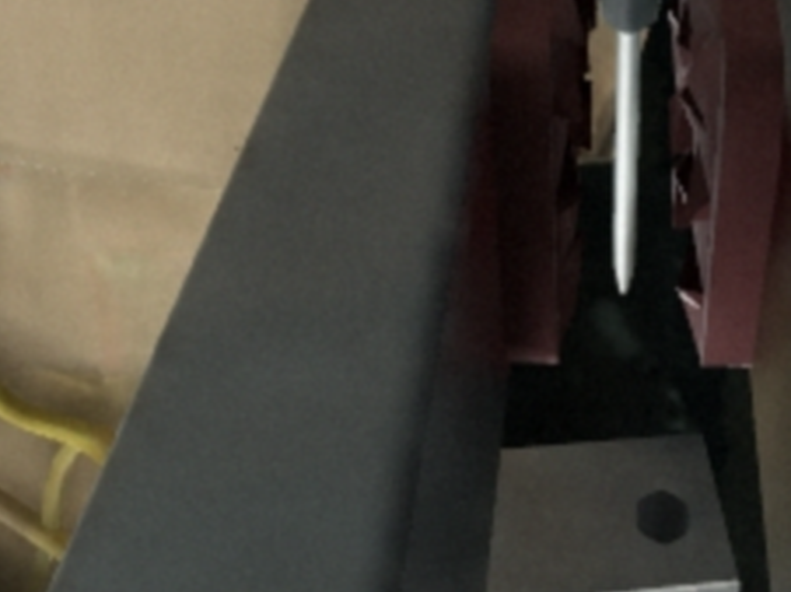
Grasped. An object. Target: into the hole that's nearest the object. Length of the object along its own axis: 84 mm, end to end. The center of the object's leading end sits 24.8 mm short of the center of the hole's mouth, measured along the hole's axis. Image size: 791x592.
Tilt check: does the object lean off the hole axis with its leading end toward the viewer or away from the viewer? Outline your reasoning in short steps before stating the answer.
Leading end at [623, 288]
30 mm back along its center line: [627, 39]
If it were straight, that would be at [648, 6]
The difference has a component of 31.4 px toward the viewer
At about 6.96 px/mm, that's 31.4 / 6.96 = 4.5 mm
Its back end leans asin(4.5 / 30) = 9° that way, so its leading end points away from the viewer
=> away
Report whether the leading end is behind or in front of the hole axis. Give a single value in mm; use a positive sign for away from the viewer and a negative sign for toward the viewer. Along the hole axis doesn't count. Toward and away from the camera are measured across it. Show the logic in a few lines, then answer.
Leading end at [623, 288], hole at [662, 516]
Gap along the axis ≈ 24.8 mm
Pushed straight in, it lands at [607, 473]
Its miss has a component of 34.1 px away from the viewer
Scale that way ≈ 9.37 px/mm
Offset = 34.1 / 9.37 = 3.6 mm
=> +3.6
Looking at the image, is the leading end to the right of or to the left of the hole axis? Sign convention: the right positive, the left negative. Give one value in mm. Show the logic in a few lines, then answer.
Leading end at [623, 288], hole at [662, 516]
Gap along the axis ≈ 24.8 mm
Pushed straight in, it lands at [607, 473]
Its miss has a component of 58.9 px to the left
Scale that way ≈ 10.21 px/mm
Offset = 58.9 / 10.21 = 5.8 mm
=> -5.8
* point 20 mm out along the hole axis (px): [680, 367]
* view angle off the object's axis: 36 degrees
